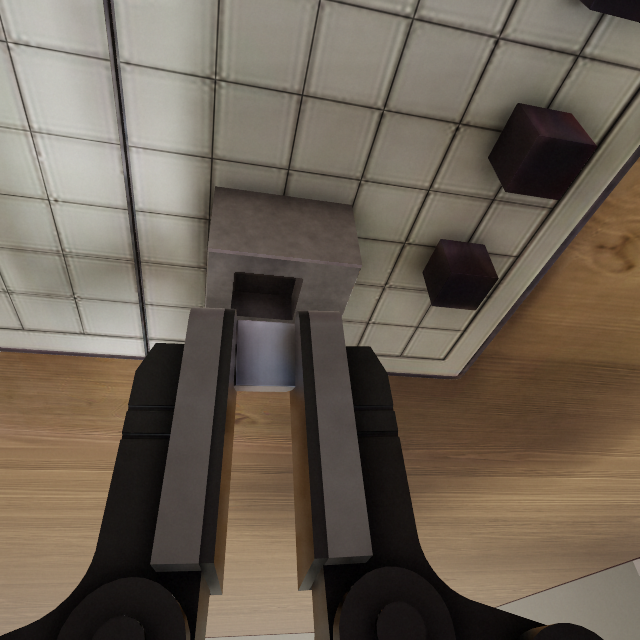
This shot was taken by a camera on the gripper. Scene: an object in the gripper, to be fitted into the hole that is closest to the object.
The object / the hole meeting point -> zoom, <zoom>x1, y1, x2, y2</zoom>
<zoom>160, 250, 360, 450</zoom>
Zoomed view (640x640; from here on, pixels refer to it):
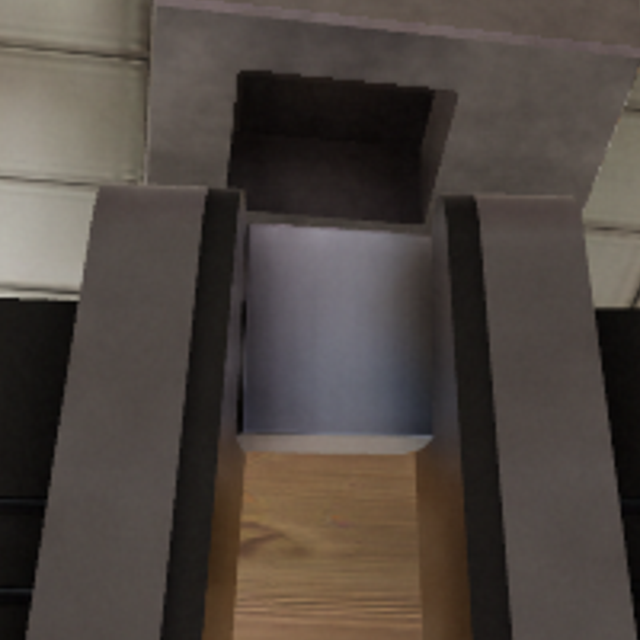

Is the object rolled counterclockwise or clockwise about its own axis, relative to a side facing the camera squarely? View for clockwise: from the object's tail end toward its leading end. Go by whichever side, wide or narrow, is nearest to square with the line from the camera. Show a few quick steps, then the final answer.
Across its leading end, its midline runs from [231, 244] to [430, 256]
Square to the camera, that would run from [230, 248] to [433, 251]
So it's rolled about 12° clockwise
Final answer: clockwise

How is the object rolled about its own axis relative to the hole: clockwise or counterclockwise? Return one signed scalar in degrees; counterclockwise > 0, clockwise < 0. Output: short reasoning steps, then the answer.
Across its leading end, its midline runs from [231, 244] to [430, 256]
Matched to the hole, that would run from [230, 246] to [432, 254]
So it's rolled about 6° clockwise
Final answer: -6

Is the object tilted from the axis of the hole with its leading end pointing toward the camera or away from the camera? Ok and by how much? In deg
toward, 26°

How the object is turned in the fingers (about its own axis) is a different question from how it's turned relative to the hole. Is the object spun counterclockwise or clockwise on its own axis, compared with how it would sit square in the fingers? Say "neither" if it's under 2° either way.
clockwise

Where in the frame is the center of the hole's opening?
[337, 152]

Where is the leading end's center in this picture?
[332, 250]

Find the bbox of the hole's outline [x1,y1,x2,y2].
[223, 68, 459, 225]

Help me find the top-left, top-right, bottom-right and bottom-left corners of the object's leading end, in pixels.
[248, 222], [458, 235], [404, 274], [216, 264]

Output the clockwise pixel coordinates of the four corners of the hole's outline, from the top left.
[238, 68], [459, 91], [423, 225], [223, 208]

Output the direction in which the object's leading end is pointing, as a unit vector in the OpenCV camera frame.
[-0.01, -0.97, 0.23]

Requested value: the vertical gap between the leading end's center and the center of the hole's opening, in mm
7.3 mm

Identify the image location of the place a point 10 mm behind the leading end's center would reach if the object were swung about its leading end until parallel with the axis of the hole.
[331, 404]

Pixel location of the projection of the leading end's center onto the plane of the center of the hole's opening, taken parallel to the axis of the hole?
[333, 151]
